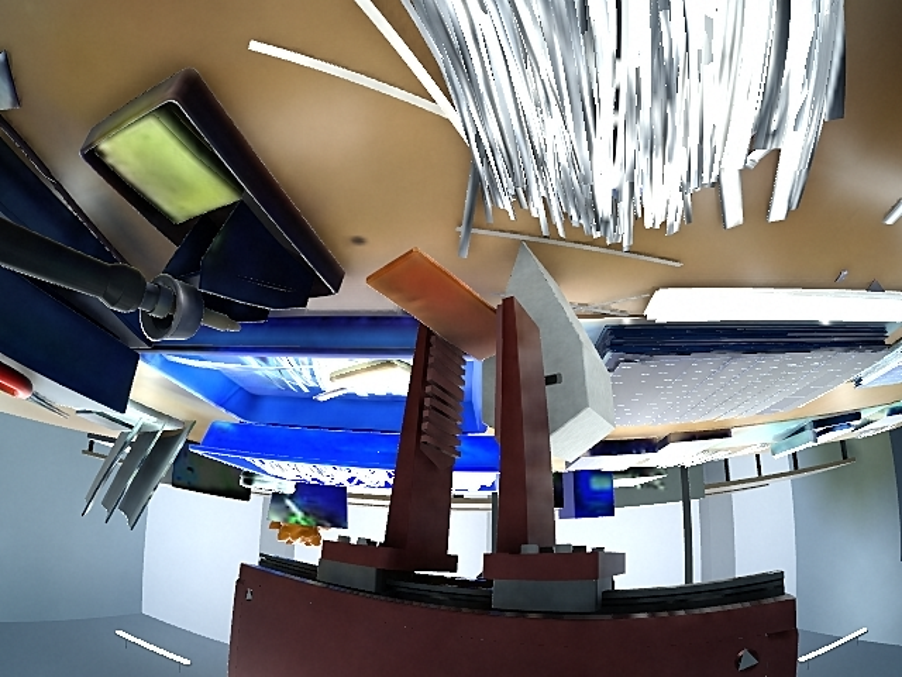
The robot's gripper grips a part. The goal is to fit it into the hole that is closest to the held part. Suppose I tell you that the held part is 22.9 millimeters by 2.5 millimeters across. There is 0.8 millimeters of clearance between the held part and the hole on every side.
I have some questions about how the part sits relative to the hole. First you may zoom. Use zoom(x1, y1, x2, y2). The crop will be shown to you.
zoom(380, 240, 660, 520)
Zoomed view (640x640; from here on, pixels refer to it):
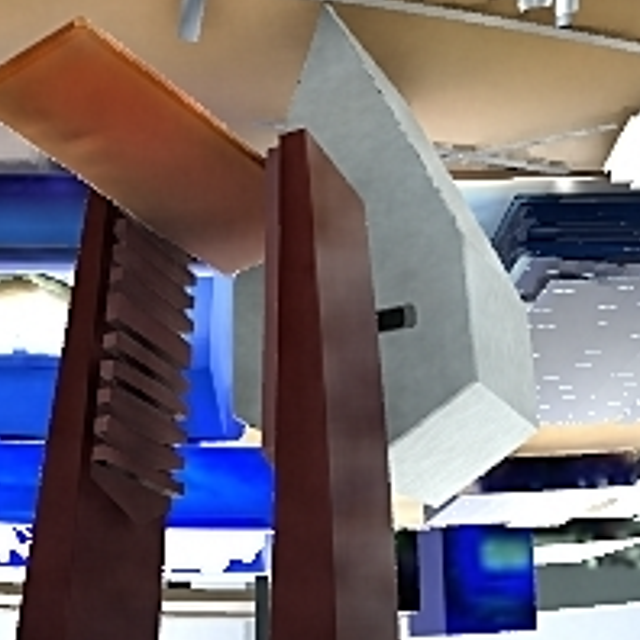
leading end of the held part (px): (285, 247)
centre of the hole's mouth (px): (345, 327)
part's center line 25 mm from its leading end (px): (204, 189)
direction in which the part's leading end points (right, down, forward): [0.56, 0.35, 0.75]
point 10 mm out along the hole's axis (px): (323, 312)
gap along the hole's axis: 32 mm
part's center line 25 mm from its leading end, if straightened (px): (205, 188)
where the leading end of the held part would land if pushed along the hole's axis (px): (361, 305)
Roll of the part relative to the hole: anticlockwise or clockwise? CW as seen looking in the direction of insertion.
anticlockwise
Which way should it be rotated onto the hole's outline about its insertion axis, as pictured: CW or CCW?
CW
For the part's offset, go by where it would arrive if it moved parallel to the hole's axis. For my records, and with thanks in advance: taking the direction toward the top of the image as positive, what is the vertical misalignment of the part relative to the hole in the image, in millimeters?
+4 mm
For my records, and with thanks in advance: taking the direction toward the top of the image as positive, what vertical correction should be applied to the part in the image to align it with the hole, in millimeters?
-4 mm
